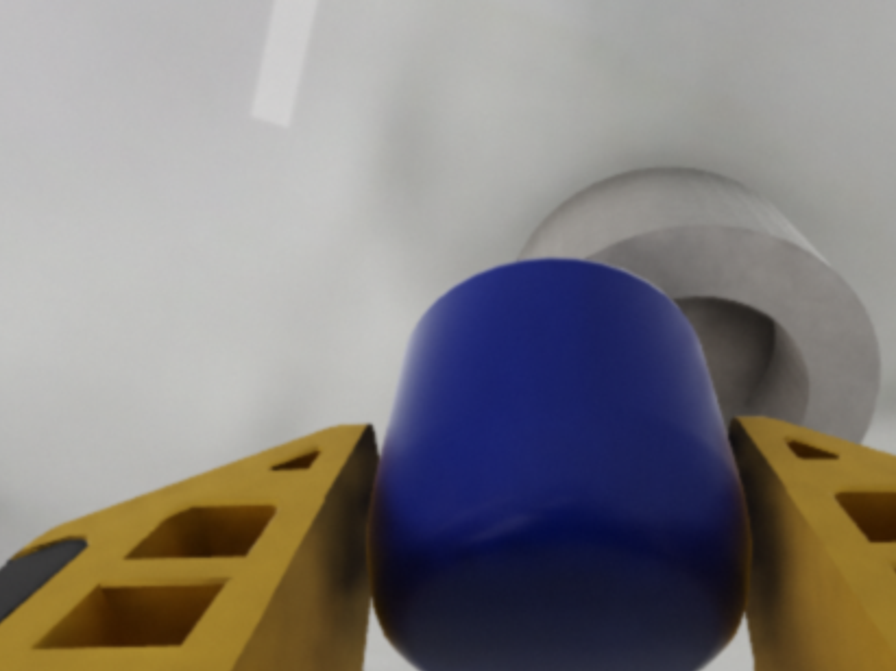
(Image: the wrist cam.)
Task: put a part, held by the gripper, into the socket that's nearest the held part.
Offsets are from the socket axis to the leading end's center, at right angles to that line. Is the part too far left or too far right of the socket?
left
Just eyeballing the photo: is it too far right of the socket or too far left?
It's too far left.
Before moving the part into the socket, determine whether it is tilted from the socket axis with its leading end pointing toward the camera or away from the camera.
Toward
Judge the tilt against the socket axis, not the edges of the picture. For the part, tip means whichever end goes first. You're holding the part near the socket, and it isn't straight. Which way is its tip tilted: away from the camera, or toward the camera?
toward
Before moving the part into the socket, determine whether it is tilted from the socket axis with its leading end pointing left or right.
Right
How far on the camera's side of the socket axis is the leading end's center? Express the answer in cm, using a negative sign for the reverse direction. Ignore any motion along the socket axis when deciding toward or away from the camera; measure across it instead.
2.7
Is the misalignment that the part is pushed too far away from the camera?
No
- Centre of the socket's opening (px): [689, 402]
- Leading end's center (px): [552, 368]
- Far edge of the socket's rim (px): [706, 493]
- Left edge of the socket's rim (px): [573, 424]
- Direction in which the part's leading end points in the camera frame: [0.01, -0.53, 0.85]
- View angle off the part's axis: 45 degrees
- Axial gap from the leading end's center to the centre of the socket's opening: 2.0 cm
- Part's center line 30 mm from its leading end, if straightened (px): [559, 525]
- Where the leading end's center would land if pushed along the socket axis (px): [548, 303]
